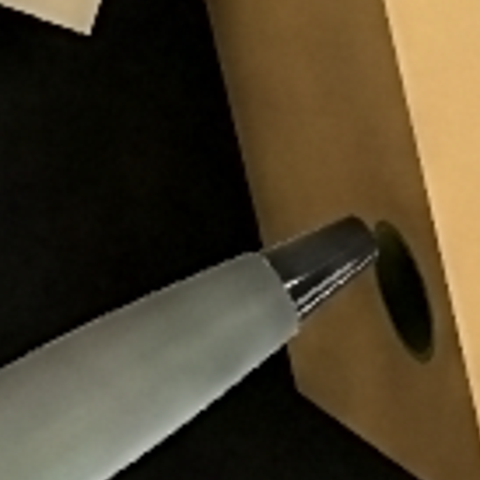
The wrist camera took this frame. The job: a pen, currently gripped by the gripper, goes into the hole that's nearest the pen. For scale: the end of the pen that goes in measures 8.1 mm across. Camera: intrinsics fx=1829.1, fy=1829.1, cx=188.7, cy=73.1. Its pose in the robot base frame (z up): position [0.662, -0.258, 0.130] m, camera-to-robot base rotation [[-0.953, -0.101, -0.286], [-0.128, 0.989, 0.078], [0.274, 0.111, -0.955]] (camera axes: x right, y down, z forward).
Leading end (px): [365, 235]
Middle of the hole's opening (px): [402, 291]
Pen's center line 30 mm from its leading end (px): [22, 443]
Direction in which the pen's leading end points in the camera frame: [0.84, -0.47, 0.27]
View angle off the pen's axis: 72 degrees
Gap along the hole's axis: 2.8 mm
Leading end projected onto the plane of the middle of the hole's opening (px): [399, 225]
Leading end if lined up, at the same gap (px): [369, 301]

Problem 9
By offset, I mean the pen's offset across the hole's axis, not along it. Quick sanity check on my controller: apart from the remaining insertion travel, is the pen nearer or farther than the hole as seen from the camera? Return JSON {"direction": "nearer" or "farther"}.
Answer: {"direction": "nearer"}

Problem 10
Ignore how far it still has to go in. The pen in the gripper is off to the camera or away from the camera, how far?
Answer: To the camera, 4.1 mm.

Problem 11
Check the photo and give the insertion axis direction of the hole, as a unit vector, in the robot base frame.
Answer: [-0.94, -0.35, 0.00]

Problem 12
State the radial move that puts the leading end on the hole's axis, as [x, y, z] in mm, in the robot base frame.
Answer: [-2.1, 5.5, -2.4]

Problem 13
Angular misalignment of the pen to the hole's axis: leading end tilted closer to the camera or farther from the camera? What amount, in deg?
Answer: Farther, 1 degree
